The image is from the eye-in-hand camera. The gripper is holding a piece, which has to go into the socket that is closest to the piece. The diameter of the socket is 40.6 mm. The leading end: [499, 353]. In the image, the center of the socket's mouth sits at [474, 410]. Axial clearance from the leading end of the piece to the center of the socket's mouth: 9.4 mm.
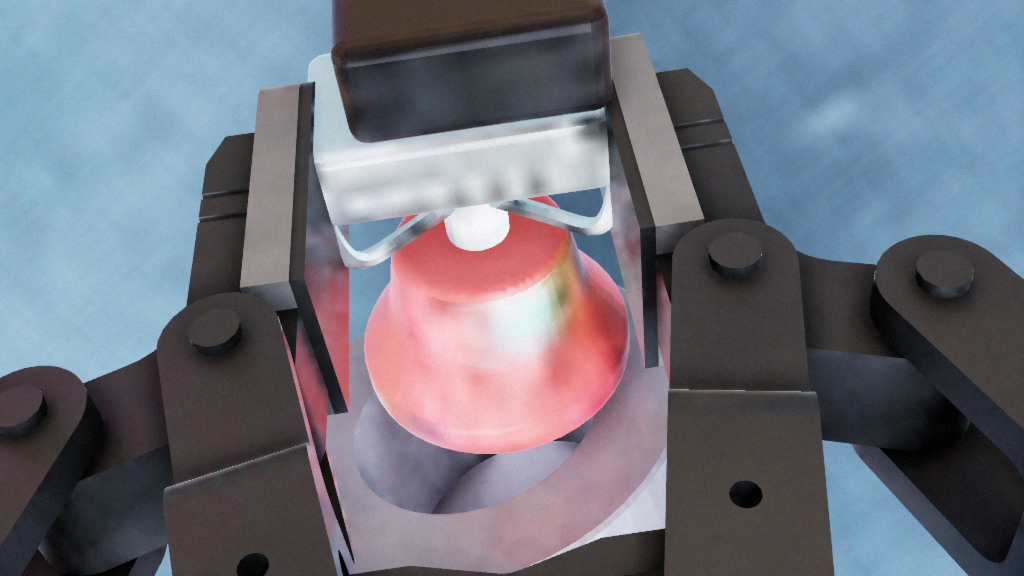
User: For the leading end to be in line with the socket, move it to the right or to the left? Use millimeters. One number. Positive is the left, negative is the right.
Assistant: 7.1
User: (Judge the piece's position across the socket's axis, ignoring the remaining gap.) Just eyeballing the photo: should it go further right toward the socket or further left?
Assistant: It should go further left.
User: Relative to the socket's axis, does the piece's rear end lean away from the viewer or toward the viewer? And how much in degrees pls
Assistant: 10° toward
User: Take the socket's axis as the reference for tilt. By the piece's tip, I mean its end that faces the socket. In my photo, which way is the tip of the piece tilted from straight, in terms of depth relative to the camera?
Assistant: Away from the camera
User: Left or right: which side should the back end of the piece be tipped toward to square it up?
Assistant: Left
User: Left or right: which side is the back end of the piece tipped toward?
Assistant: Right
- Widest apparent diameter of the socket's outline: 259 px
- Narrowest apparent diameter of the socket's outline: 175 px
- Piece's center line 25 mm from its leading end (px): [479, 236]
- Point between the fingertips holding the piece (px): [464, 148]
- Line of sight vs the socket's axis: 48°
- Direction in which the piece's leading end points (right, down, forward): [0.10, 0.69, 0.72]
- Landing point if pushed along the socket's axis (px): [517, 395]
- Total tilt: 13°
